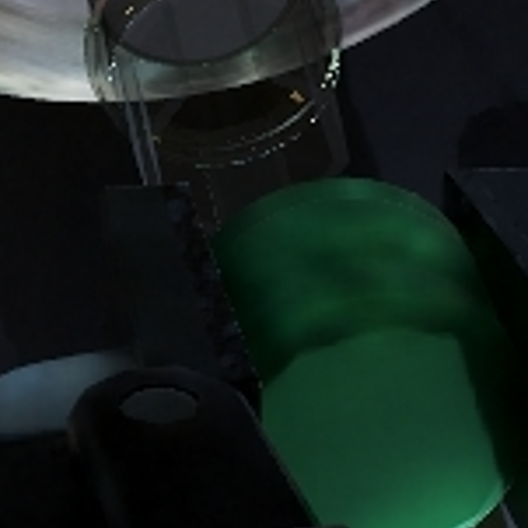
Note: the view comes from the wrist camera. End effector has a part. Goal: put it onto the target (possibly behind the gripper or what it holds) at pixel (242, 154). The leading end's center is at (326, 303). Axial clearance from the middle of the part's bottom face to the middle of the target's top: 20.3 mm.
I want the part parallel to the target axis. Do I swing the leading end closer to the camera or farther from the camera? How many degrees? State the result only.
5° closer
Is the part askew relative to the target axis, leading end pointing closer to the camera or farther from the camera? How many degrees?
5° farther
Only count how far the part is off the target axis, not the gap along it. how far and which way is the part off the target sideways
3.6 mm right
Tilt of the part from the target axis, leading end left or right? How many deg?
2° left
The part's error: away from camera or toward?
Away from the camera.
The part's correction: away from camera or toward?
Toward the camera.
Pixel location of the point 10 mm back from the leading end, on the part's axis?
(351, 377)
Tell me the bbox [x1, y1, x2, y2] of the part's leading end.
[177, 175, 473, 422]
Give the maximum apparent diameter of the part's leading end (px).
301
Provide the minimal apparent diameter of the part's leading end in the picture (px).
241
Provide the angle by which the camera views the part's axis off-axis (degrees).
38
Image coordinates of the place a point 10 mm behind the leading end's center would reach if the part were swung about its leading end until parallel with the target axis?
(350, 387)
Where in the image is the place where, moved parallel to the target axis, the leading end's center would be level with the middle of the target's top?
(283, 156)
